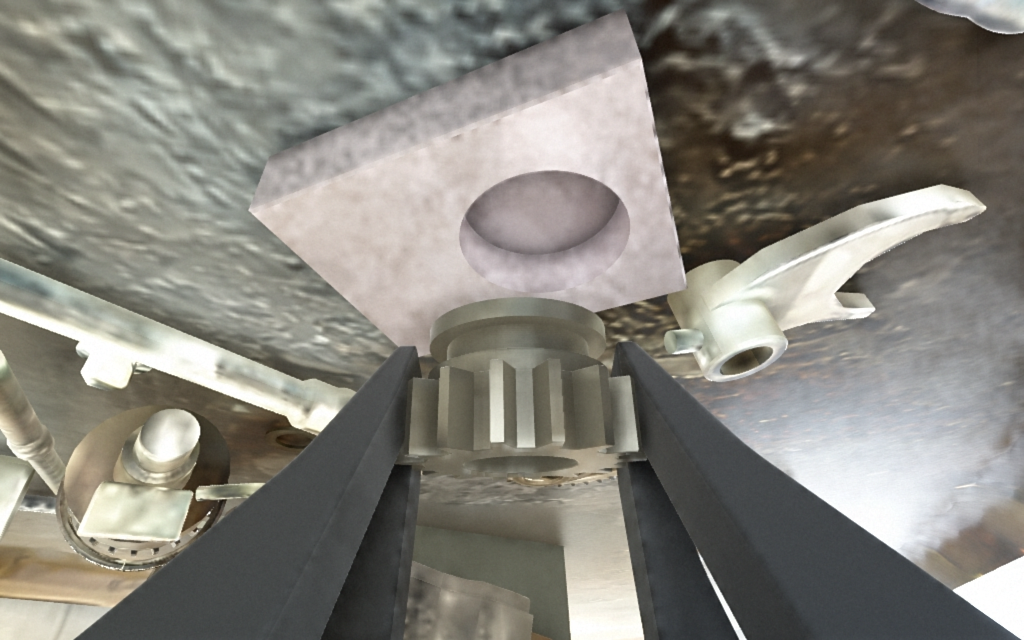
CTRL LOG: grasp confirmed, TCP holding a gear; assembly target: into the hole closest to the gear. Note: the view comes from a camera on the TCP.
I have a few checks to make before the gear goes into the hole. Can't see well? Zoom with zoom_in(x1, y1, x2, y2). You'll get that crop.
zoom_in(310, 50, 770, 510)
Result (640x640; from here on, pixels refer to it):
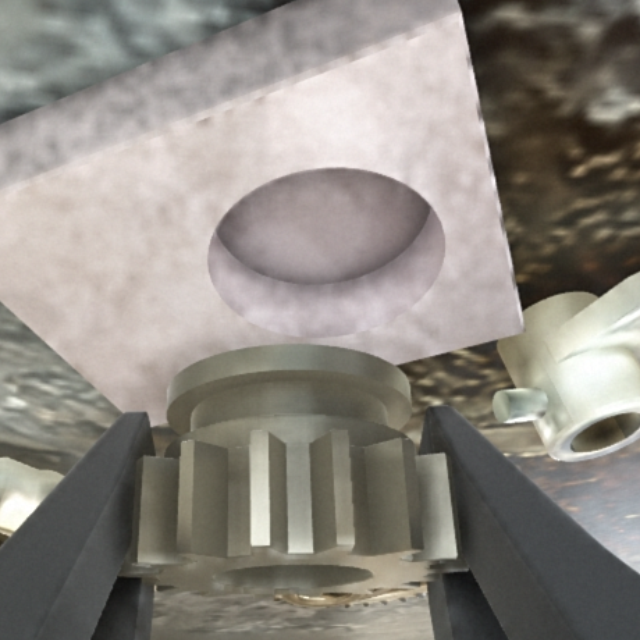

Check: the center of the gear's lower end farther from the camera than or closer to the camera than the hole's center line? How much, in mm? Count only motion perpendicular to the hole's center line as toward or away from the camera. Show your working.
Leading end at [288, 397], hole at [326, 263]
Gap along the axis ≈ 16.3 mm
Pushed straight in, it lands at [284, 299]
Its miss has a component of 32.1 px farther from the camera
Scale that way ≈ 5.11 px/mm
Offset = 32.1 / 5.11 = 6.3 mm
Final answer: farther, 6.3 mm

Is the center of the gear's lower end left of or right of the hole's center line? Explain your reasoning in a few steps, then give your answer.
Leading end at [288, 397], hole at [326, 263]
Gap along the axis ≈ 16.3 mm
Pushed straight in, it lands at [284, 299]
Its miss has a component of 44.3 px left
Scale that way ≈ 7.44 px/mm
Offset = 44.3 / 7.44 = 6.0 mm
Final answer: left

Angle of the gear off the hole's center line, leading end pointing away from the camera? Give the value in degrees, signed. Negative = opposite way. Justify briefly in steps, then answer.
If it were straight, the gear would be seen about 56° from end-on
It's seen about 68° from end-on
Its tail end leans 68 - 56 = 12° farther from the camera, so its leading end points closer to the camera
Final answer: -12

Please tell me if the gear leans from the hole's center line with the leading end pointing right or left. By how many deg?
right, 1°

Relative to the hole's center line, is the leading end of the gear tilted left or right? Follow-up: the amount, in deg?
right, 1°

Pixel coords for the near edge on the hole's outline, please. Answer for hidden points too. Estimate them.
[323, 167]

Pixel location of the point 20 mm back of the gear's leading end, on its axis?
[292, 559]

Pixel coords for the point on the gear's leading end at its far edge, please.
[294, 435]

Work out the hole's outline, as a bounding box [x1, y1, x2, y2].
[207, 167, 445, 337]

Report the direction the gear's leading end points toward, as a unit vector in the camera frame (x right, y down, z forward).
[-0.02, -0.91, 0.40]

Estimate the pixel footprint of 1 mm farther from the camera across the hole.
5.4
